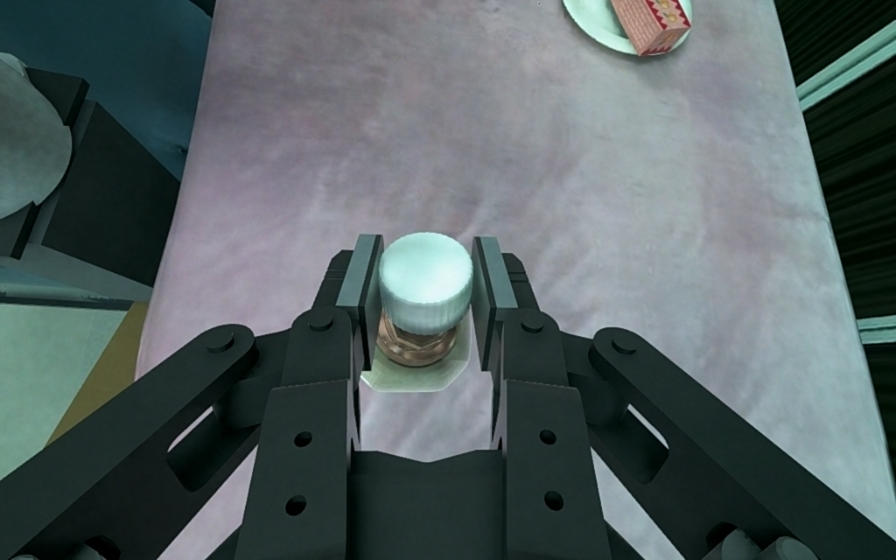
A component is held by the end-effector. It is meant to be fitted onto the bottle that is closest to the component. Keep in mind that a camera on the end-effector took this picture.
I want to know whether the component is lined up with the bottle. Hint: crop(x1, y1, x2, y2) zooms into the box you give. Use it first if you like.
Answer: crop(370, 220, 520, 370)
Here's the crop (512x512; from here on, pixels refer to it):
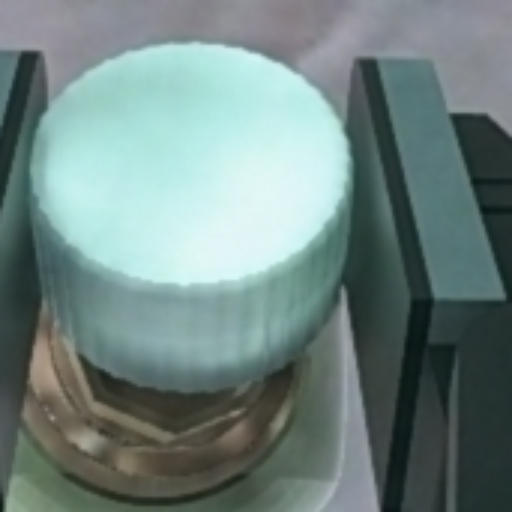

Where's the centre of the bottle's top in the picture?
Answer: [176, 321]

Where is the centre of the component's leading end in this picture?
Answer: [192, 262]

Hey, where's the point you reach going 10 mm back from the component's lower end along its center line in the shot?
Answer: [191, 197]

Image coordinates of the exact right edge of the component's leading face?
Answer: [343, 257]

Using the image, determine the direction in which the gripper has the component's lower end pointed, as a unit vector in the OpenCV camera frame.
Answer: [-0.03, 0.62, 0.79]

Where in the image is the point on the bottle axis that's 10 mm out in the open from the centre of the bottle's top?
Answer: [187, 305]

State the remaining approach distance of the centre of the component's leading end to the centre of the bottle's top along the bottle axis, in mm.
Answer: Can't tell exactly when looking along the axis: probably 7 to 22 mm. A side view would settle it.

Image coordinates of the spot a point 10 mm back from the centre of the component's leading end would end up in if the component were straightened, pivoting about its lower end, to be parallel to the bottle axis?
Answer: [205, 240]

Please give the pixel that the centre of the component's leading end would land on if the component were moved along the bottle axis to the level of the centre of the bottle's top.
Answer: [177, 289]

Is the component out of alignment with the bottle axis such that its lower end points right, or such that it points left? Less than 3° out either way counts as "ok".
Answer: Right

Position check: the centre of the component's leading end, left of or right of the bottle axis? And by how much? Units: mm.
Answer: 0.0 mm

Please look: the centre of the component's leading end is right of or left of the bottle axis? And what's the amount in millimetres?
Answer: 0.0 mm

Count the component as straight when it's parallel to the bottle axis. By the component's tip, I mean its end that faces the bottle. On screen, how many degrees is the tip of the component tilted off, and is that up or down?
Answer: 24°, down

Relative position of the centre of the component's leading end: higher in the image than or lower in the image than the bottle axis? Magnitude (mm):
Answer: 3.4 mm higher

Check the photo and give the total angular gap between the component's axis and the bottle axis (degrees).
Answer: 25
